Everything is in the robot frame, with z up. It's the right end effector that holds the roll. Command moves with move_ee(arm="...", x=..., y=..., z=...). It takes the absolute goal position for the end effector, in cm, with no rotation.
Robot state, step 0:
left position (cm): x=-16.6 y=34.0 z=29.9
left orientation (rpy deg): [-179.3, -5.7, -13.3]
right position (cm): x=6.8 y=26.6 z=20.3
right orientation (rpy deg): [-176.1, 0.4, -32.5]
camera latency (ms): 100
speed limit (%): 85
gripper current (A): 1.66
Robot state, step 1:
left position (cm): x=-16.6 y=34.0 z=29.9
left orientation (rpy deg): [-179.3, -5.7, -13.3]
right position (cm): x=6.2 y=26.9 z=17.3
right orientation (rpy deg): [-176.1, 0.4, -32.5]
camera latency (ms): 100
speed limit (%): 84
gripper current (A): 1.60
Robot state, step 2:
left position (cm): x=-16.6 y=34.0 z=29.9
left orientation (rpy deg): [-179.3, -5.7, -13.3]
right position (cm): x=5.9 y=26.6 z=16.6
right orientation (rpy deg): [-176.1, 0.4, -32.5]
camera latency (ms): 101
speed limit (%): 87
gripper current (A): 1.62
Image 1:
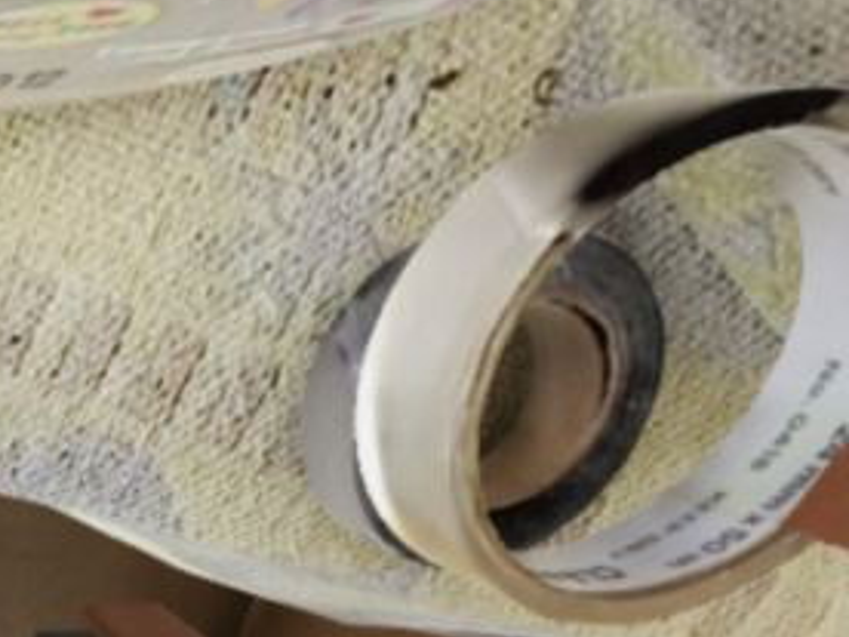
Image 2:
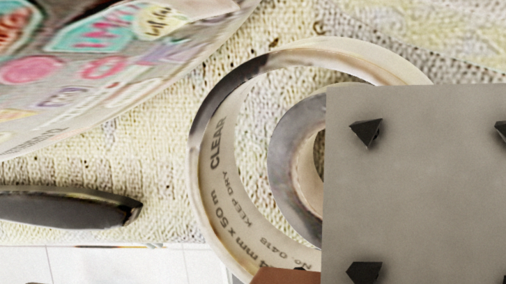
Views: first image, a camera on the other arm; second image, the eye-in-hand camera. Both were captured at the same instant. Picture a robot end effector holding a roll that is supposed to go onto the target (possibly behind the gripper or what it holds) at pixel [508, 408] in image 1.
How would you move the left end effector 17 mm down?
move_ee(arm="left", x=-16.6, y=34.0, z=28.2)
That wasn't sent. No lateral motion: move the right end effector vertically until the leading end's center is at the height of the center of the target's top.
move_ee(arm="right", x=5.9, y=26.6, z=15.4)
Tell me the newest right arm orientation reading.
[-176.1, 0.4, -32.5]
